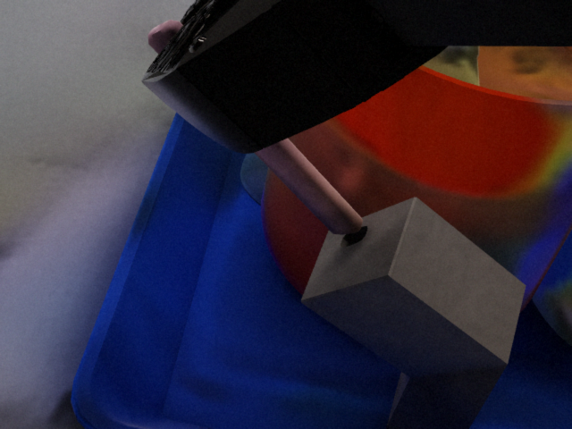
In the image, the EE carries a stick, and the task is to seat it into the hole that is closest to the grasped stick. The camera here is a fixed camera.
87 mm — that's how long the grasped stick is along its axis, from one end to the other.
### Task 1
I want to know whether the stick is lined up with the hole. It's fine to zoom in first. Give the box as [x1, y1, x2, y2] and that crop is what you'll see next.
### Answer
[210, 120, 380, 290]
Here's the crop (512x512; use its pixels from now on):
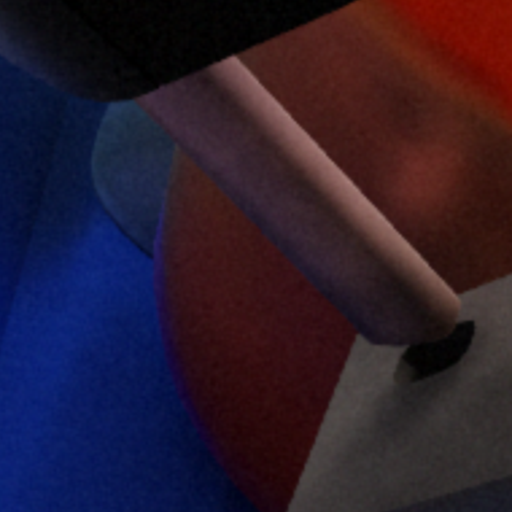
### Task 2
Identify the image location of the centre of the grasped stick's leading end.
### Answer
(422, 330)
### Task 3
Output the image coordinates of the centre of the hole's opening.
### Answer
(433, 353)
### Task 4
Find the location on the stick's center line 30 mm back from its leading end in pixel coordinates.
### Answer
(247, 145)
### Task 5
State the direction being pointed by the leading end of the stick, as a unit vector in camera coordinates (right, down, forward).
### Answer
[0.61, 0.61, 0.50]
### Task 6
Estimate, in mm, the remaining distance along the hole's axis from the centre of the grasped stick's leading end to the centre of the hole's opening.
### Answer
3 mm
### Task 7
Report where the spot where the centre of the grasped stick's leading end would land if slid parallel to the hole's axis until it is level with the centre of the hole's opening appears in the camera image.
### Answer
(444, 346)
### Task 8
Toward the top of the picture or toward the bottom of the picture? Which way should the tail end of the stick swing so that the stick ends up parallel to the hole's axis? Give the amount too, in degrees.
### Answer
Down, 8°
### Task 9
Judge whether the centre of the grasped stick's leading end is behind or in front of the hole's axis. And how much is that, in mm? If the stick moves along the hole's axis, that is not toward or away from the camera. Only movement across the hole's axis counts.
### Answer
In front, 1 mm
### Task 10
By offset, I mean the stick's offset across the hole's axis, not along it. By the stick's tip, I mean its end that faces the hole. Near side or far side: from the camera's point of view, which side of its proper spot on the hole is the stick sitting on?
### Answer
Near side
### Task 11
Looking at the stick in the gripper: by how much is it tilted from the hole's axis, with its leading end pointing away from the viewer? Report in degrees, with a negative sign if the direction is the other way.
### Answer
9
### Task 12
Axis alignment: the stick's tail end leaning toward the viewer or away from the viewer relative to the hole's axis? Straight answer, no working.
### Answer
Toward
